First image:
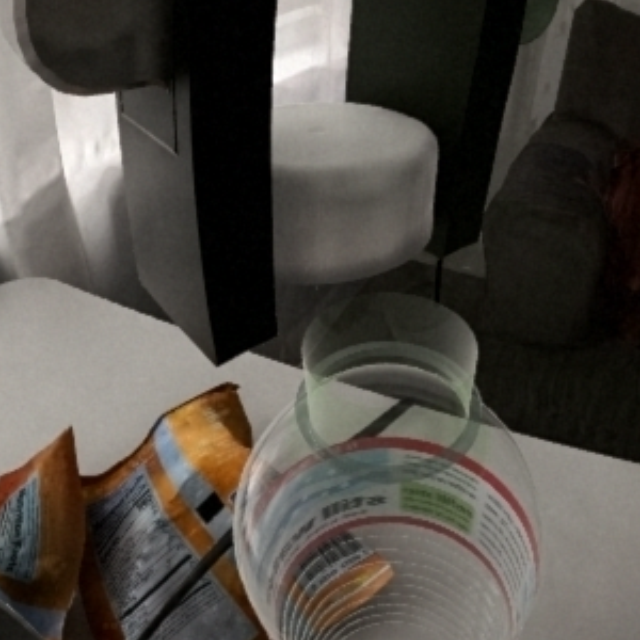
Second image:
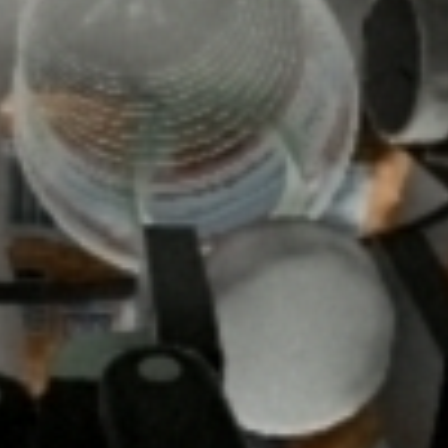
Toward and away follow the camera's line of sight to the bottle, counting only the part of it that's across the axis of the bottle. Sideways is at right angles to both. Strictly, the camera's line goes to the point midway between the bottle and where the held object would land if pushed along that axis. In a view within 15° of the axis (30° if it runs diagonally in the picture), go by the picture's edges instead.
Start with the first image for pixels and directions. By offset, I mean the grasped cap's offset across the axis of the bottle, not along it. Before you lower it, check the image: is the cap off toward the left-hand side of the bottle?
Yes
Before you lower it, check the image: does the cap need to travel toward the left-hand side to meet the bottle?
No
